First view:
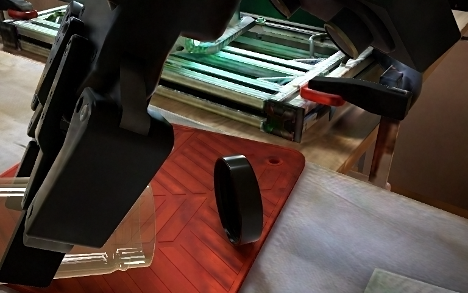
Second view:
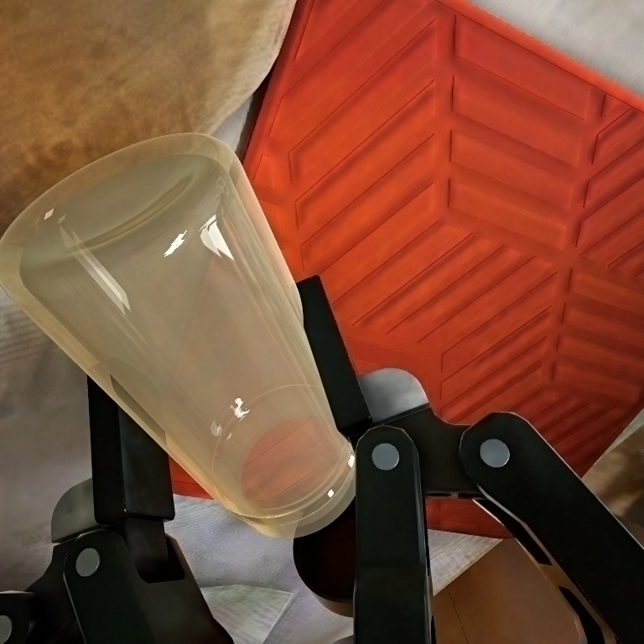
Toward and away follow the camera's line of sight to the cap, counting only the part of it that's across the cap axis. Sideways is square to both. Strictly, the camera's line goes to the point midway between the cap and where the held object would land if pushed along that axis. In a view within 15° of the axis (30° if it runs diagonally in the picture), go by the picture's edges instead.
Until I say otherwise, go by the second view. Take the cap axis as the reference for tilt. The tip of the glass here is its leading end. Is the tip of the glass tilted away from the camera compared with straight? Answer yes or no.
yes
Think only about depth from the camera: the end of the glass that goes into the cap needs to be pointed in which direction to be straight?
Toward the camera
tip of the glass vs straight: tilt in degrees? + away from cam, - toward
+10°
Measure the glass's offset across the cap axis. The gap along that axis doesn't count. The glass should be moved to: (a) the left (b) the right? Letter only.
b
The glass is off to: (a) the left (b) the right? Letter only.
a
